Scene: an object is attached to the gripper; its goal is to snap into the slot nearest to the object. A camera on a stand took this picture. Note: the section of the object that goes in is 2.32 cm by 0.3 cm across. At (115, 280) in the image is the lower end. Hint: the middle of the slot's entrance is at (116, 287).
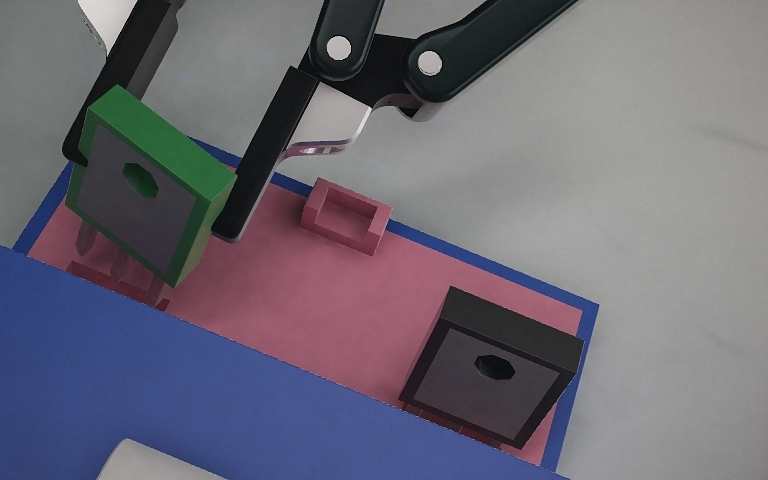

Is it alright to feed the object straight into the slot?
Not yet. Swing the object's upper end 9 degrees left, pivoting on its lower end. Roll it 13 degrees counterclockwise, as seen from its upper end. Then slide it straight in.
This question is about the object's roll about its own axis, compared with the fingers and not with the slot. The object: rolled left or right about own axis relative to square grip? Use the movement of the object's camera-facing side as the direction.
left
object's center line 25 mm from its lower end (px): (135, 222)
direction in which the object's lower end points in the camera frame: [-0.36, 0.52, 0.77]
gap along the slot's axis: 2.8 mm
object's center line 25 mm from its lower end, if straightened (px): (116, 222)
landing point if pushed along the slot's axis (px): (115, 286)
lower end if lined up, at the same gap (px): (117, 281)
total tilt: 9 degrees
